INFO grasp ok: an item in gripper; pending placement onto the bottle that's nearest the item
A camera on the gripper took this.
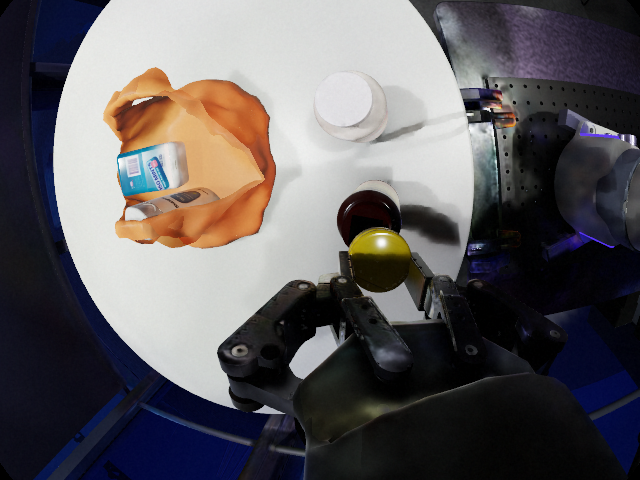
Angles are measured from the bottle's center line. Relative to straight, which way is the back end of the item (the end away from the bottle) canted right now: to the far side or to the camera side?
Camera side
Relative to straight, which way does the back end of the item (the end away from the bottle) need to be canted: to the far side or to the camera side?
Far side
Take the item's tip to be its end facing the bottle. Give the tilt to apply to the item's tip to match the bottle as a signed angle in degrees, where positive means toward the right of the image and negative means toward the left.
+9°
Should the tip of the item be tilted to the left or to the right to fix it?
The tip should be tilted to the right.
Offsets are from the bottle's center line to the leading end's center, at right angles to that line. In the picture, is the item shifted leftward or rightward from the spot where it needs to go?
It's shifted rightward.
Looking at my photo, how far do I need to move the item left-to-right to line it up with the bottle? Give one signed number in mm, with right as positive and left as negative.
-12 mm
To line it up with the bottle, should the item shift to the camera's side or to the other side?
the camera's side
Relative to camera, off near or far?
Far
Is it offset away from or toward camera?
Away
